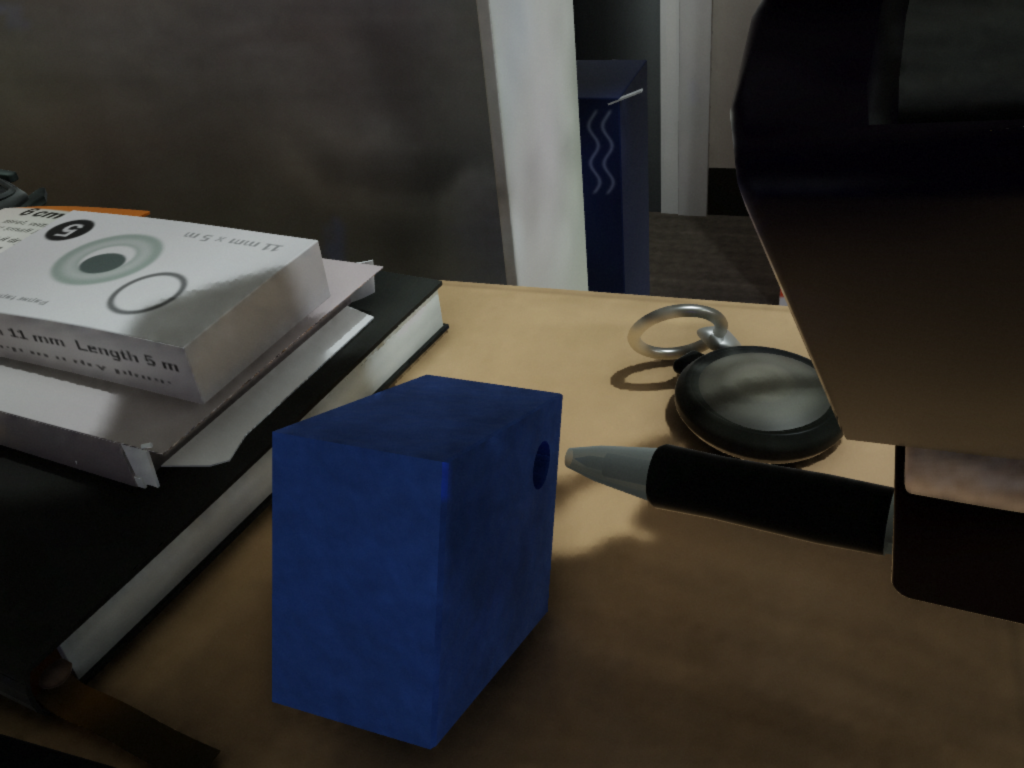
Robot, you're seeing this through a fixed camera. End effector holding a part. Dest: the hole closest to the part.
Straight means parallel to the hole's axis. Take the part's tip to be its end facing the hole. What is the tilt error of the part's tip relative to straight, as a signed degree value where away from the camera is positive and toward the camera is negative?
+7°
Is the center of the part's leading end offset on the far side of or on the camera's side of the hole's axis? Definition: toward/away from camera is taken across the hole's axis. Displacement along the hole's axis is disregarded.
Far side
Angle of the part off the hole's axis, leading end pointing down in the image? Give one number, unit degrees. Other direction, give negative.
-2
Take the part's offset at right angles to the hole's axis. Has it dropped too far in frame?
No
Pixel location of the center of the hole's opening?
(541, 465)
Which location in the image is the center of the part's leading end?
(568, 457)
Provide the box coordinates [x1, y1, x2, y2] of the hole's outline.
[532, 440, 549, 489]
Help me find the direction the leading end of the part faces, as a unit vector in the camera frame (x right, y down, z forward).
[-0.87, -0.14, 0.47]
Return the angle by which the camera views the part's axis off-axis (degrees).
66 deg
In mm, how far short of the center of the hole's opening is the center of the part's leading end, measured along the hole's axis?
3 mm
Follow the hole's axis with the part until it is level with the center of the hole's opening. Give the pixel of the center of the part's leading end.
(555, 455)
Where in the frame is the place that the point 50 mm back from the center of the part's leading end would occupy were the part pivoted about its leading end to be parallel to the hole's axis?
(857, 505)
